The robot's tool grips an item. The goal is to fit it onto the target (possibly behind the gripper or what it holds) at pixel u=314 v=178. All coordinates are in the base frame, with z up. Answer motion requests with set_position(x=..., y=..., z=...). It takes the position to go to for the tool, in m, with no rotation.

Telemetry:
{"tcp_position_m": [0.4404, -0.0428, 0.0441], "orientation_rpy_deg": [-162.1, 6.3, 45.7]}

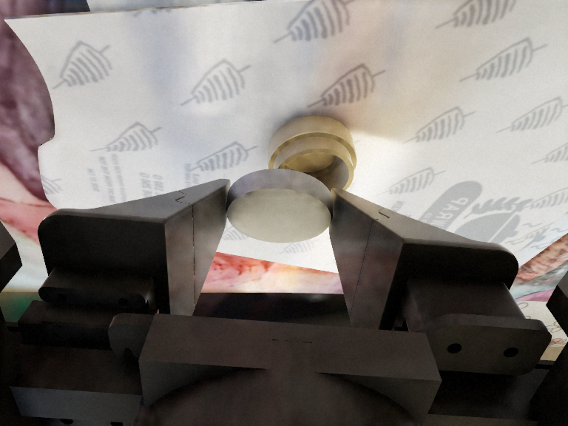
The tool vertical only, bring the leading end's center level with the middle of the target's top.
set_position(x=0.4404, y=-0.0428, z=0.0252)
